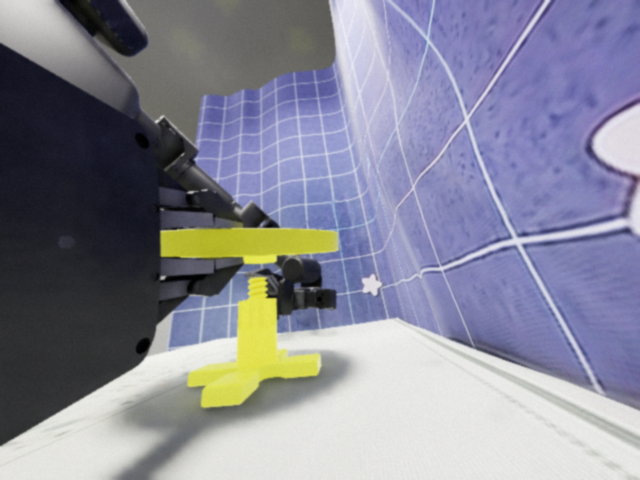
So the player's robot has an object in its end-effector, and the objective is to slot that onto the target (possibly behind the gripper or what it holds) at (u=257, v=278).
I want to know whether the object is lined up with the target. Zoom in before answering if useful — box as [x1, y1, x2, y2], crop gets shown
[200, 210, 300, 310]
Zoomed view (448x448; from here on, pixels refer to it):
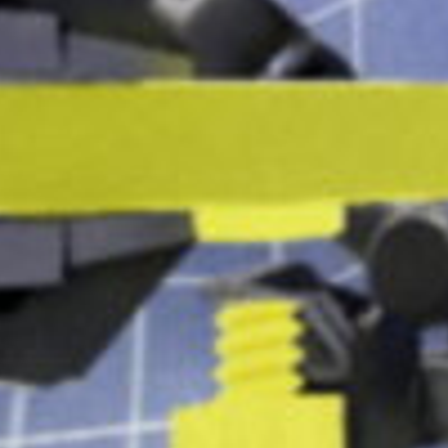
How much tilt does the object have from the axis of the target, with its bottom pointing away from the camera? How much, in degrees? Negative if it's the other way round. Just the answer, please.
19
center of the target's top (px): (259, 308)
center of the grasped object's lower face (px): (265, 234)
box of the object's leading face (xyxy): [184, 227, 342, 242]
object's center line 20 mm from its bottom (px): (264, 160)
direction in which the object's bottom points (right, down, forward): [0.02, 1.00, -0.02]
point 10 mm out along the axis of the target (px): (259, 271)
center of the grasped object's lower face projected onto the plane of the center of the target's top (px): (265, 308)
